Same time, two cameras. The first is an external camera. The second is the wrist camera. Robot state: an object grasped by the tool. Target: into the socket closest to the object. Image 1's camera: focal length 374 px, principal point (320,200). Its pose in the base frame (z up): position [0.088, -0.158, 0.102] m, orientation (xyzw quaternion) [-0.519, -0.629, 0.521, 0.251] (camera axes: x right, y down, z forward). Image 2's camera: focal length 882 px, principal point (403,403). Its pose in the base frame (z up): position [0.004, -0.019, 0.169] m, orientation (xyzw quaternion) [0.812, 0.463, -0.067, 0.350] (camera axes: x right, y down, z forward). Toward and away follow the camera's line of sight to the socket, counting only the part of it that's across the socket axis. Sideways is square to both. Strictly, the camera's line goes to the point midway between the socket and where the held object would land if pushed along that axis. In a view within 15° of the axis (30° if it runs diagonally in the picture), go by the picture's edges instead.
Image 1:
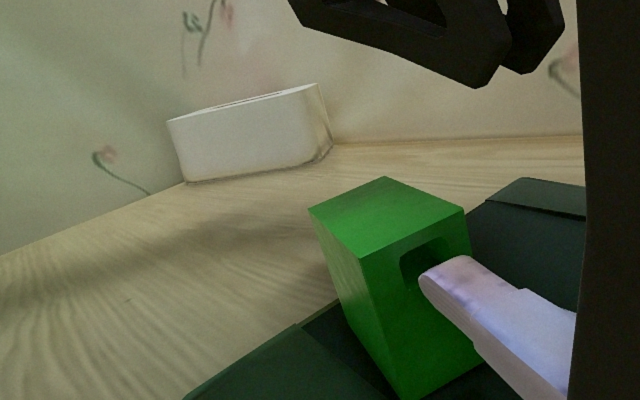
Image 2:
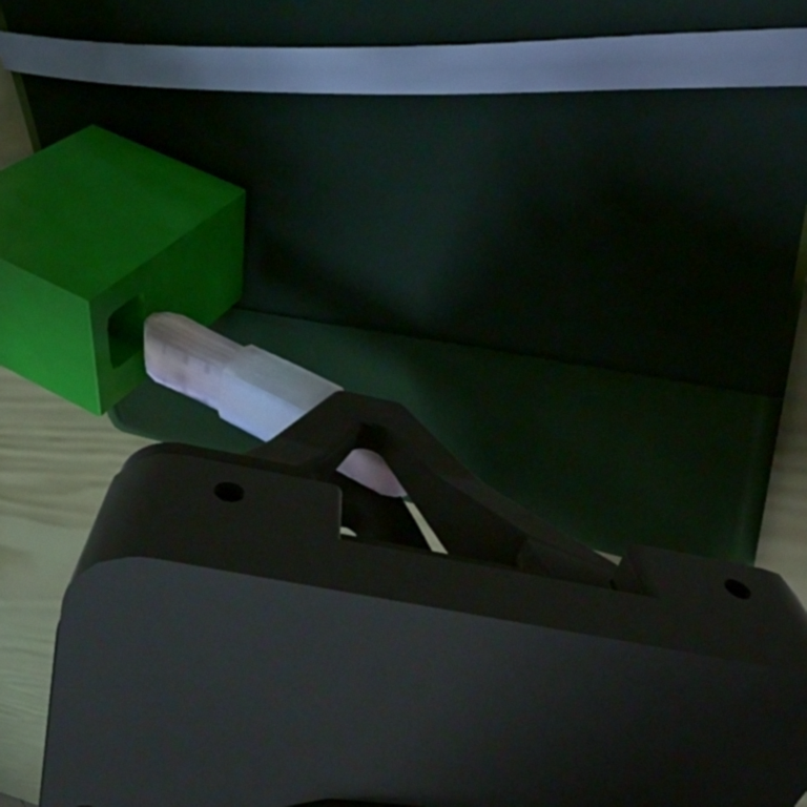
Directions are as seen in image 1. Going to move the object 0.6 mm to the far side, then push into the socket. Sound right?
No. That move goes the wrong way. Swing the object's tail end 2° toward the top of the picture, pivoting on its leading end. Shift the object 0.6 mm to the near side. Then push it straight in.

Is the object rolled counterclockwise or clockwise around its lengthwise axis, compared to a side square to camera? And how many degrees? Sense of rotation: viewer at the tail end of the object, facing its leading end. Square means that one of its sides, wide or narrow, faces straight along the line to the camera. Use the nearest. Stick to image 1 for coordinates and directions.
Clockwise, 32°

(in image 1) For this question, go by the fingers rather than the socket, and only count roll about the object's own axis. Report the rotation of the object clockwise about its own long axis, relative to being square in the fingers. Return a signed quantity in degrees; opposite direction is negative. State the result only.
-14

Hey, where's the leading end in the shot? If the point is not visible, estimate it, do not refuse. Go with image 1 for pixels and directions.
(440,272)

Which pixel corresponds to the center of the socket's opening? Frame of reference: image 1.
(426,263)

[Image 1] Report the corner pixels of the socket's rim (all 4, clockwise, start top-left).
(396,256), (445,232), (453,269), (407,293)

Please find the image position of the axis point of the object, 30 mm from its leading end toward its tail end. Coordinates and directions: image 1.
(537,348)

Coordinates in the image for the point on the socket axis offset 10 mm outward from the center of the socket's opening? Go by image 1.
(450,280)

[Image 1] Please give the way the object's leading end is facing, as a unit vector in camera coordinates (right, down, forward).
[-0.30, -0.28, 0.91]

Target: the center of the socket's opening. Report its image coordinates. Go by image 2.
(127,331)

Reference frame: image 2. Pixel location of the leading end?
(150,339)

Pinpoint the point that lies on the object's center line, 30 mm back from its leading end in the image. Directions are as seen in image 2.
(271,398)

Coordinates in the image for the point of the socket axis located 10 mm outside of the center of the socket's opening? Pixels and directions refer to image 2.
(166,350)

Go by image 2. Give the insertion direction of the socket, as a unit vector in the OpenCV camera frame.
[-0.88, -0.41, 0.23]

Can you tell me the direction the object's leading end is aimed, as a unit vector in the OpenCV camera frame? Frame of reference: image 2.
[-0.89, -0.42, 0.19]

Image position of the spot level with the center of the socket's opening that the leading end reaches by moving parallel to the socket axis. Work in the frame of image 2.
(129,328)

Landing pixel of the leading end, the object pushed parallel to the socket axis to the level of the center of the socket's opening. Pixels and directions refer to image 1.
(427,264)
